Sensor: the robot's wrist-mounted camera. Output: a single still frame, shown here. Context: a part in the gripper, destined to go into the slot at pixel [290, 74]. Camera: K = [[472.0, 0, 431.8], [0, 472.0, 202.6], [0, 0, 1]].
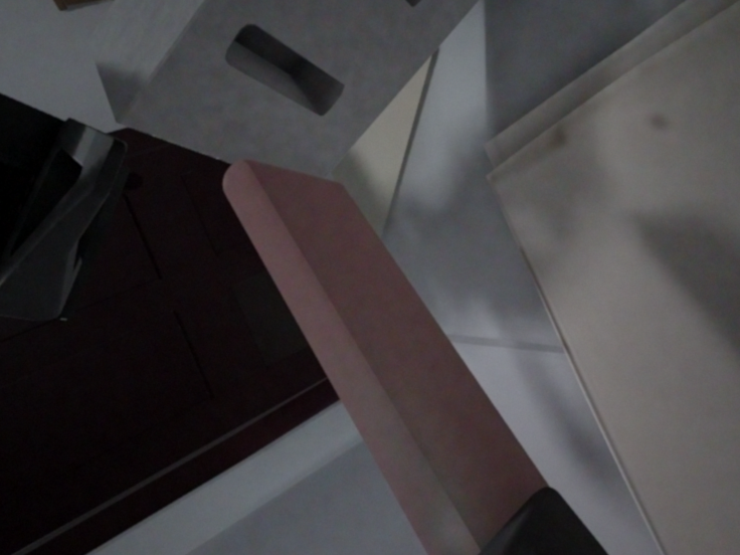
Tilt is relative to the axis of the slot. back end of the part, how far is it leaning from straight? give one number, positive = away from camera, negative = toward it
+12°

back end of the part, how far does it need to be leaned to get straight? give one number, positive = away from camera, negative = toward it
-12°

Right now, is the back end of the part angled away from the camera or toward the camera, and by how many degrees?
Away from the camera, 12 degrees

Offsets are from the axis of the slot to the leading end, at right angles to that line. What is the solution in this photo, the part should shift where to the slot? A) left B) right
B

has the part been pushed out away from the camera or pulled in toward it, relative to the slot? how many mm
pulled in toward the camera, 6.0 mm

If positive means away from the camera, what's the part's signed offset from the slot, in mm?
-6.0 mm
